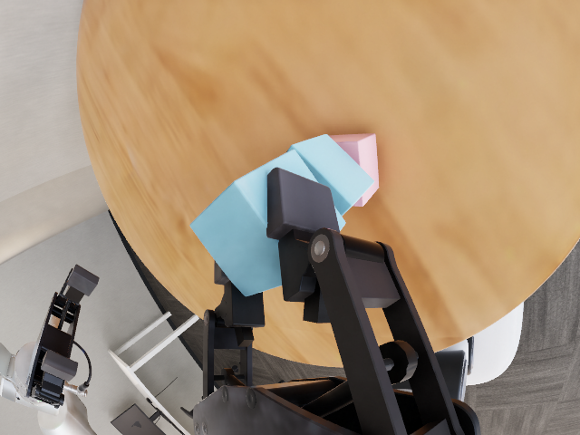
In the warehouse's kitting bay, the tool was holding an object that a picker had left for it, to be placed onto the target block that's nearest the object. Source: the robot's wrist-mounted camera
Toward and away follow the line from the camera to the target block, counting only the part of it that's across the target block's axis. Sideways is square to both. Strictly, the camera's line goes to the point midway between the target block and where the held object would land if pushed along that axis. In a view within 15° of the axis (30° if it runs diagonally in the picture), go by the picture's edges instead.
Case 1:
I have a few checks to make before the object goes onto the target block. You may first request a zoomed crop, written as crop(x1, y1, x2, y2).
crop(190, 110, 420, 340)
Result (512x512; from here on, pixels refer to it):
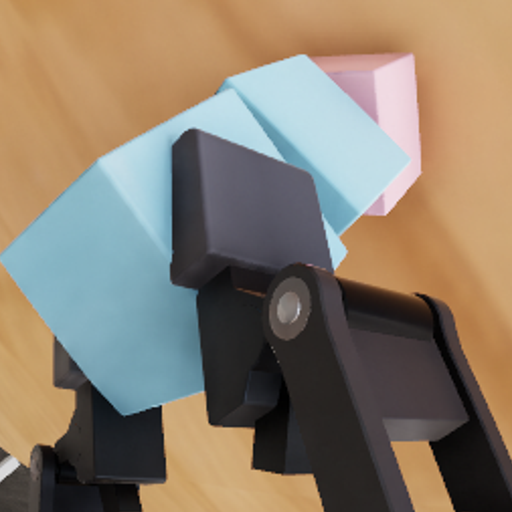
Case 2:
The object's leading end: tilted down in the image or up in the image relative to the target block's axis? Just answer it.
up
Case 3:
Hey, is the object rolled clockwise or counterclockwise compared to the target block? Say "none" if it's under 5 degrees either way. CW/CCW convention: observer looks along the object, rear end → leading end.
clockwise
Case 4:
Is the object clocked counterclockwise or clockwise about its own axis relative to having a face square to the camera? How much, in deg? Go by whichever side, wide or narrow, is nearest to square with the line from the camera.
6.0 degrees clockwise
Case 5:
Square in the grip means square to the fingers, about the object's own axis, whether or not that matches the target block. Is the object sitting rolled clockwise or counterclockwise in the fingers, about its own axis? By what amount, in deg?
8.0 degrees clockwise
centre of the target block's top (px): [241, 203]
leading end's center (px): [225, 210]
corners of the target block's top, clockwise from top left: [224, 75], [363, 213], [254, 315], [141, 195]
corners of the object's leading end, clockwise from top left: [121, 177], [233, 84], [350, 251], [220, 312]
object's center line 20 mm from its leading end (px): [153, 271]
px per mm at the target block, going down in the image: 6.0
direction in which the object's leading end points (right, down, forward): [0.50, -0.45, 0.74]
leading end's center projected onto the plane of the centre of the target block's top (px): [240, 201]
